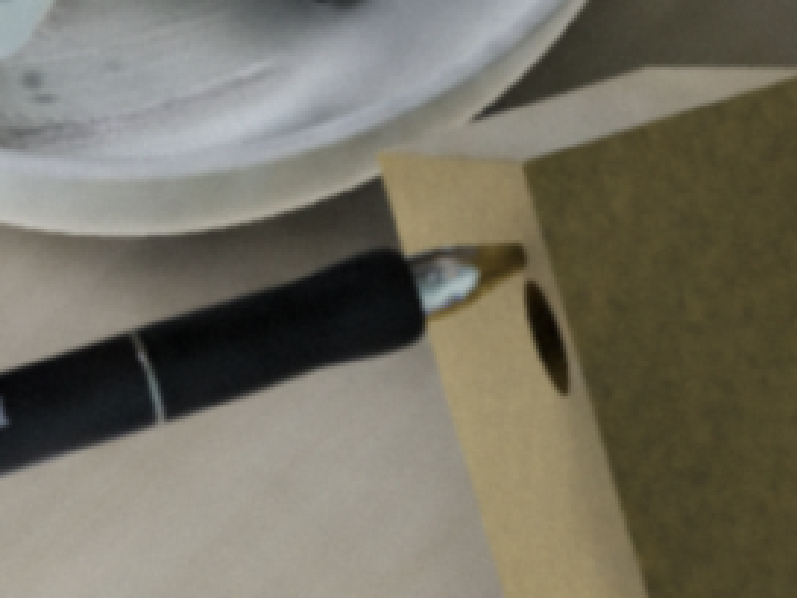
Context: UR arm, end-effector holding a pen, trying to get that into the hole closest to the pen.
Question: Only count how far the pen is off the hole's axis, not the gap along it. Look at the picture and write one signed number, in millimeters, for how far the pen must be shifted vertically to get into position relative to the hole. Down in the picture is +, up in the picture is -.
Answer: +10.0 mm
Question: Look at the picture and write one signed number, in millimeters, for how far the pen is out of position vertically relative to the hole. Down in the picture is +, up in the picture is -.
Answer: -10.0 mm
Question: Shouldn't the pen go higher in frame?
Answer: No
